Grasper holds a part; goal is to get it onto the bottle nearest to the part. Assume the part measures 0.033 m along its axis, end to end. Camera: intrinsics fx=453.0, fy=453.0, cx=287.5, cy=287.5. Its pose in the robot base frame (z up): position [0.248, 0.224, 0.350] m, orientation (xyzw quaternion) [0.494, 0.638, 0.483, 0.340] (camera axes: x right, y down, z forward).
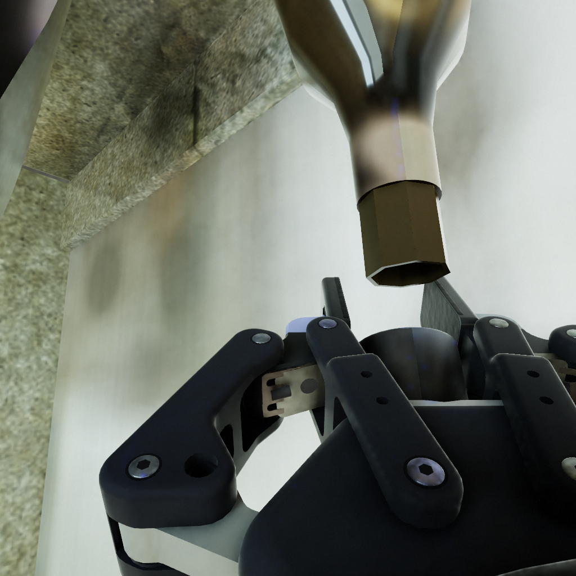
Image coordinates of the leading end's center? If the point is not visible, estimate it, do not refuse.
(403, 346)
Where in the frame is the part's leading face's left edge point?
(352, 352)
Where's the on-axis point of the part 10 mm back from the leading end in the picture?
(407, 378)
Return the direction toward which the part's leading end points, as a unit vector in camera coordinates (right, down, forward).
[0.01, -0.86, 0.51]
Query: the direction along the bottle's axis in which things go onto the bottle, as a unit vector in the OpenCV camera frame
[-0.04, -0.95, 0.30]
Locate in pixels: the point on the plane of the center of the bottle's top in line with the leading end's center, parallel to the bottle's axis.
(395, 280)
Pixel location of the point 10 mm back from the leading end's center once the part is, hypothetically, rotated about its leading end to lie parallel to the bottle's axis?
(407, 380)
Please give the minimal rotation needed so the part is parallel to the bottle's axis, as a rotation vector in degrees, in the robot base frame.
[-6, 12, 0]
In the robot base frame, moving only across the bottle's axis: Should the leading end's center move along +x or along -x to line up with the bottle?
-x
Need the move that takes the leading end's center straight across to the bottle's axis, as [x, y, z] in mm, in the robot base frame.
[-5.4, 1.5, 0.0]
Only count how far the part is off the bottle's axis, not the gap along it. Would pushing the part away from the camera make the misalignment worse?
Yes
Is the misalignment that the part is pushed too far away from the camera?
Yes
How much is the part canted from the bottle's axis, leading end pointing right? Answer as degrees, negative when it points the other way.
-1
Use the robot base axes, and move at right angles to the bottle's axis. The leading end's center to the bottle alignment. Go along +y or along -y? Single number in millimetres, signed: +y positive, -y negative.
1.5
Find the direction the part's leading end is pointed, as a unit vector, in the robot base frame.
[0.20, 0.11, -0.97]
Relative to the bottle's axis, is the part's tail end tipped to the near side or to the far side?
Near side
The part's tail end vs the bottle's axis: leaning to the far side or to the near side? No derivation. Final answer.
Near side
